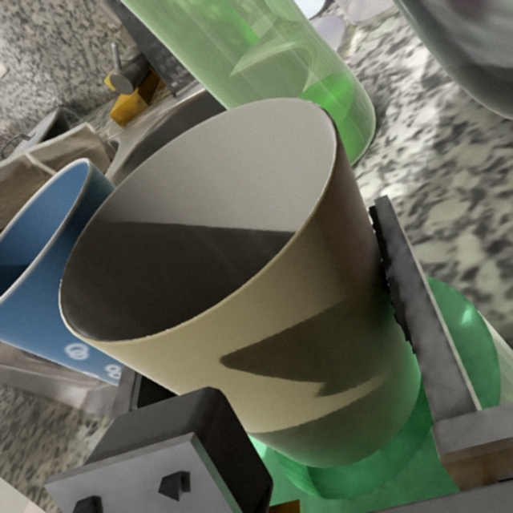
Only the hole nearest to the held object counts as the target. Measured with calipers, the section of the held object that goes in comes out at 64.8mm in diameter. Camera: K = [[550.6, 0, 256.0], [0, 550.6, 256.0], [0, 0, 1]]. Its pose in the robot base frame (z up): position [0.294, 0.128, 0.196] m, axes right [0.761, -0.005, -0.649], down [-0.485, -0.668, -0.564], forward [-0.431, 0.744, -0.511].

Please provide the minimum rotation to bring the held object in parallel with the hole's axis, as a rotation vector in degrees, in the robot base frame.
[-1, -10, 0]
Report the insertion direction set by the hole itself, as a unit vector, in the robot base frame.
[0.00, 0.00, -1.00]
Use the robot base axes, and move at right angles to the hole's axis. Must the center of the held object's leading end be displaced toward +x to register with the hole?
no
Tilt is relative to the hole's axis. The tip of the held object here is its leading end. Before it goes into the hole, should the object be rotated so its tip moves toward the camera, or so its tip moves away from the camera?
It should be rotated so its tip moves toward the camera.
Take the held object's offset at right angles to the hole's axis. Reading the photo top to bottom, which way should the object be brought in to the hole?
Toward the bottom
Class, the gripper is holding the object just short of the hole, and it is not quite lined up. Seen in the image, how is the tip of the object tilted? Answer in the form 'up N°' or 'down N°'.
down 8°
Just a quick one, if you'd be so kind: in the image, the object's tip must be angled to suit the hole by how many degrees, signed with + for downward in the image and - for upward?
-8°
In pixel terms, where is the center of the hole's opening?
(347, 397)
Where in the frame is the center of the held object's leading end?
(338, 386)
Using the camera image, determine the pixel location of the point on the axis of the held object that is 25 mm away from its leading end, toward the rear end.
(306, 348)
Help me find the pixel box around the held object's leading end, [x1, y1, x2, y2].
[266, 317, 420, 468]
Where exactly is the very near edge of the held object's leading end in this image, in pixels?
(398, 434)
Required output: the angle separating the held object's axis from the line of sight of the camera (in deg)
39
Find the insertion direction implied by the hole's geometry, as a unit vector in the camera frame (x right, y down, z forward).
[0.65, 0.56, 0.51]
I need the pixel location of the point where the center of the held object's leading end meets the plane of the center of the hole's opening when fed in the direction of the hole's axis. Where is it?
(350, 395)
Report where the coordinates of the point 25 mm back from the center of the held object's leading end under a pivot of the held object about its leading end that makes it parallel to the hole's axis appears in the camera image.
(295, 352)
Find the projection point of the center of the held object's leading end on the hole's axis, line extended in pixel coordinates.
(336, 388)
